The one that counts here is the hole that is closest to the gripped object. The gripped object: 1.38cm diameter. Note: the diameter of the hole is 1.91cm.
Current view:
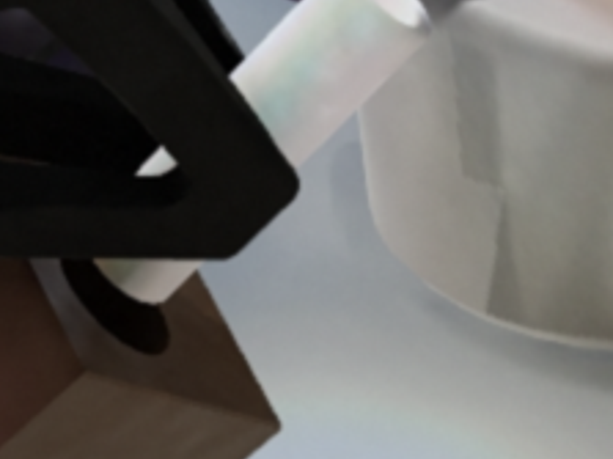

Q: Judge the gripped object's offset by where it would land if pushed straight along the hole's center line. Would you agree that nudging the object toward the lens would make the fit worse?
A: No

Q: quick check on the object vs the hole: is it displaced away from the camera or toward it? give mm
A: away from the camera, 3.0 mm

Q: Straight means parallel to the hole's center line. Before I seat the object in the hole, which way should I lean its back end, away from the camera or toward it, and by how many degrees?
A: Away from the camera, by 4 degrees.

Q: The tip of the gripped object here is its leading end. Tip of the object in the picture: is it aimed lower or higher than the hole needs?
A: lower

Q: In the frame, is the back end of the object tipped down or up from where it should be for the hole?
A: up
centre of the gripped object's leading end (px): (125, 263)
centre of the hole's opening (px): (114, 294)
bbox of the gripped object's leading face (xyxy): [83, 221, 167, 305]
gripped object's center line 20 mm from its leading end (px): (226, 160)
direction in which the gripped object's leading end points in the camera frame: [-0.61, 0.63, 0.47]
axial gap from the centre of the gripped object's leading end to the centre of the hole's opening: 2.8 mm
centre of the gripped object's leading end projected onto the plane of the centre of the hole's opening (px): (110, 276)
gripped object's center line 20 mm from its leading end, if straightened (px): (235, 163)
